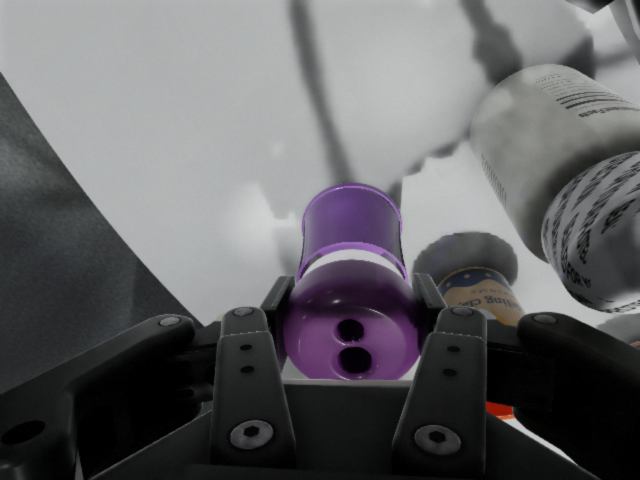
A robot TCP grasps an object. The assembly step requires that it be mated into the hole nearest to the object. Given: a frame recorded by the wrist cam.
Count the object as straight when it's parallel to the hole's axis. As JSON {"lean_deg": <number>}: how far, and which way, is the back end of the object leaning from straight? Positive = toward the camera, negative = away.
{"lean_deg": 9}

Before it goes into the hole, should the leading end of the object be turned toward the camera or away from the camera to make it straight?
toward

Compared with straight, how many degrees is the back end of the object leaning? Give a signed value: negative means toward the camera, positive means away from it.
-9°

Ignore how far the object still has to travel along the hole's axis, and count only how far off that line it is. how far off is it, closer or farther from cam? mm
closer, 3 mm

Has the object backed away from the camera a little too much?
No

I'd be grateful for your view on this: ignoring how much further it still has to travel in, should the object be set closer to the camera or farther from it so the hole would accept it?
farther
